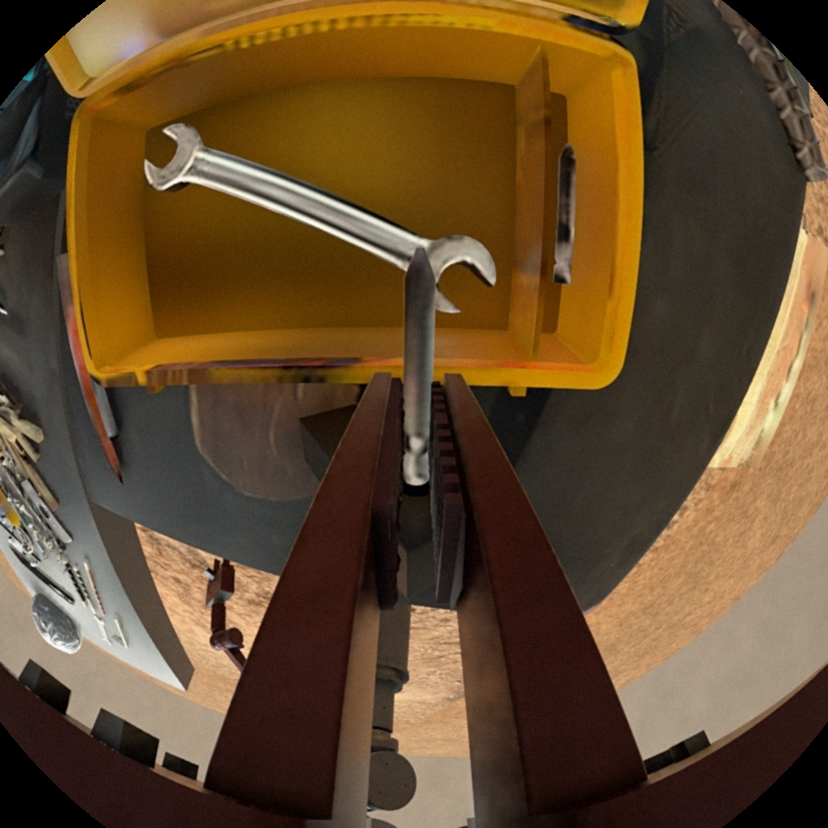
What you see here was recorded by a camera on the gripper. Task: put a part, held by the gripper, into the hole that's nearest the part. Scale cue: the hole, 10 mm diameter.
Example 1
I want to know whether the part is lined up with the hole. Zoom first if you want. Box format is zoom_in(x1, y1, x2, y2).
zoom_in(340, 340, 530, 530)
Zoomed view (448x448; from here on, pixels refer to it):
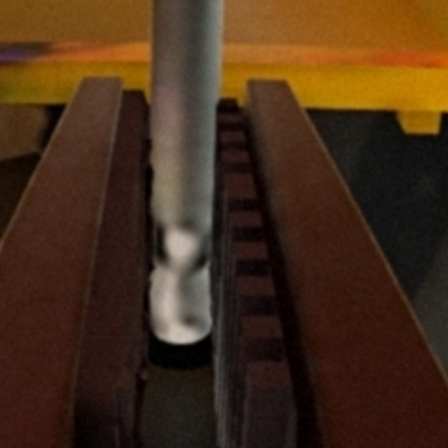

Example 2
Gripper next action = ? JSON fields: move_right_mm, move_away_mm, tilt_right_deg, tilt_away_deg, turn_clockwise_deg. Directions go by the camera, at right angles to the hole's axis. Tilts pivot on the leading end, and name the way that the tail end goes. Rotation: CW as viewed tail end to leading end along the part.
{"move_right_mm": 0.0, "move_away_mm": 4.2, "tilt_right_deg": 0, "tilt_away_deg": 0, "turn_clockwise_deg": 0}

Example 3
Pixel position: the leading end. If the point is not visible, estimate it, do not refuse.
[180, 327]

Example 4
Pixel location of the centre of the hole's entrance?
[180, 342]

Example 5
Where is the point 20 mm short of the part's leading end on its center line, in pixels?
[184, 151]

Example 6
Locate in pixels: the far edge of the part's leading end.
[180, 310]

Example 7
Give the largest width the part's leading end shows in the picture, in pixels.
60

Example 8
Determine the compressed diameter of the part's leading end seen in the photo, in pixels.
35

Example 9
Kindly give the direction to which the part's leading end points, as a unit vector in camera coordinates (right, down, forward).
[-0.01, 0.90, 0.43]

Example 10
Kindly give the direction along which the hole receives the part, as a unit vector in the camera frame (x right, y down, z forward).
[-0.01, 0.90, 0.44]

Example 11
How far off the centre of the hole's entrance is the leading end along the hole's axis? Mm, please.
5 mm

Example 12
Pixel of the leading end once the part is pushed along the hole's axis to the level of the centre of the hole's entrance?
[180, 365]

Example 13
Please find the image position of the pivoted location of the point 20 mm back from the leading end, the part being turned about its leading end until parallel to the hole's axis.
[182, 152]

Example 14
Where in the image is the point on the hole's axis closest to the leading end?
[181, 304]
